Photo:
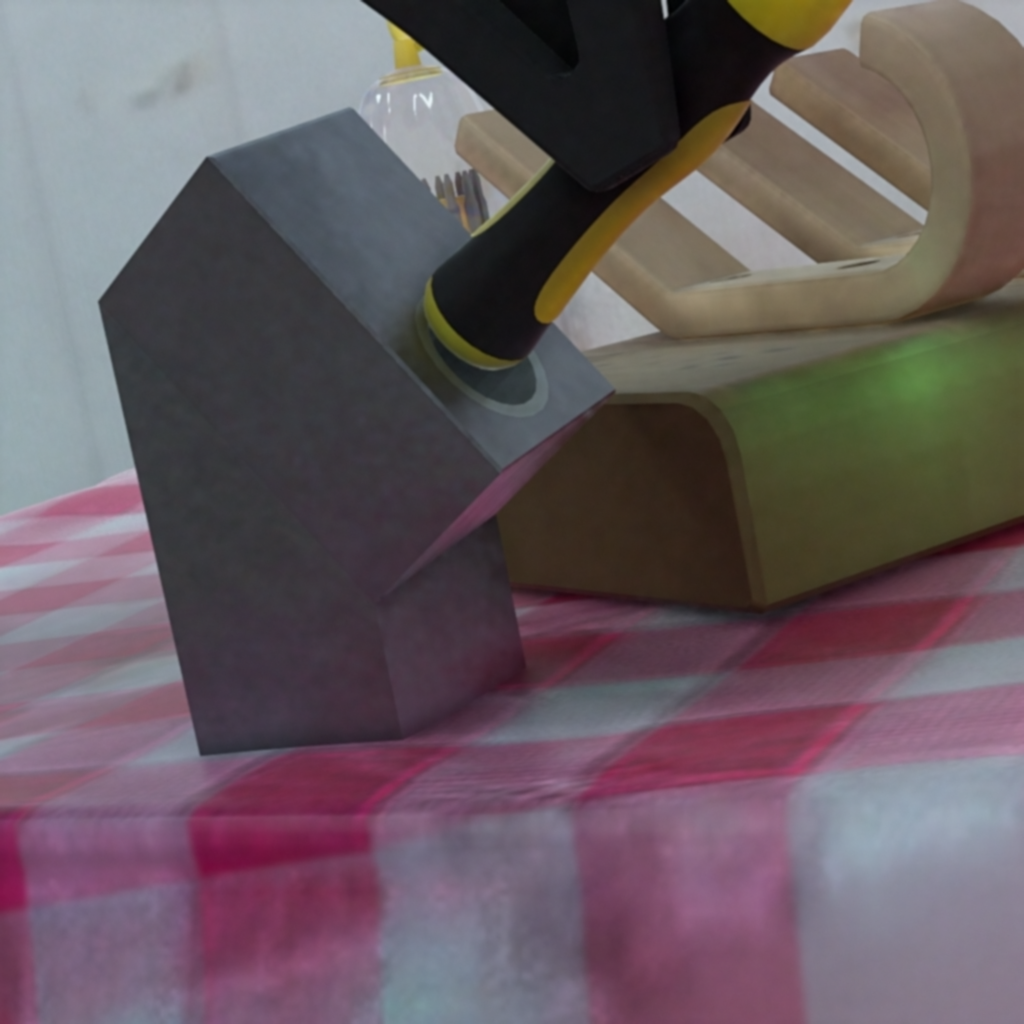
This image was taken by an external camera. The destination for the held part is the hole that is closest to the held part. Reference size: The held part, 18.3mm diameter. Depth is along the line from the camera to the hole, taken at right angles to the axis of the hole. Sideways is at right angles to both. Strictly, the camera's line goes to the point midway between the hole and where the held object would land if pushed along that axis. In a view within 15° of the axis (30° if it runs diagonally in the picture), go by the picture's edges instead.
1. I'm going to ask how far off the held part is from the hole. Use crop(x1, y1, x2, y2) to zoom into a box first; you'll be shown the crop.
crop(280, 0, 780, 500)
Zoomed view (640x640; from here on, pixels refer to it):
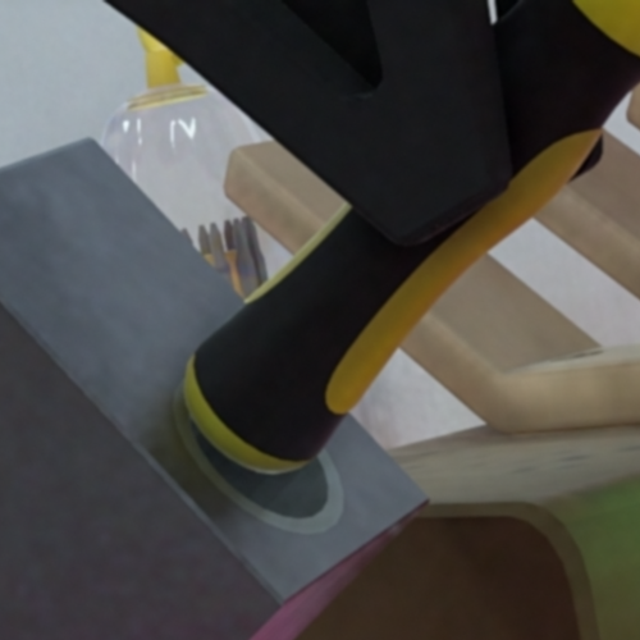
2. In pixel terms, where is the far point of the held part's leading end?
[260, 398]
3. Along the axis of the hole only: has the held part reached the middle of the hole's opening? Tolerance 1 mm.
yes
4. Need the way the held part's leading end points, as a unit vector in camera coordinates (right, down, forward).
[-0.57, 0.57, 0.59]
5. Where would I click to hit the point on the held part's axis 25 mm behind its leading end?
[361, 284]
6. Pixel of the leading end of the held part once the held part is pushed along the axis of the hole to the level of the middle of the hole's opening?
[233, 428]
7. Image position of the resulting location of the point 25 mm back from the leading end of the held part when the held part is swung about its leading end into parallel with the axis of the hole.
[366, 280]
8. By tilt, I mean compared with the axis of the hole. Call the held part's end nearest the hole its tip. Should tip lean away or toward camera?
toward
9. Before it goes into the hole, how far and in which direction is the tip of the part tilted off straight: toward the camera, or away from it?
3.3° away from the camera
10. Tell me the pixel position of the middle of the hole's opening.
[259, 451]
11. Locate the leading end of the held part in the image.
[235, 426]
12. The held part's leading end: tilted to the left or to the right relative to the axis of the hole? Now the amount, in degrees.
0.2 degrees right
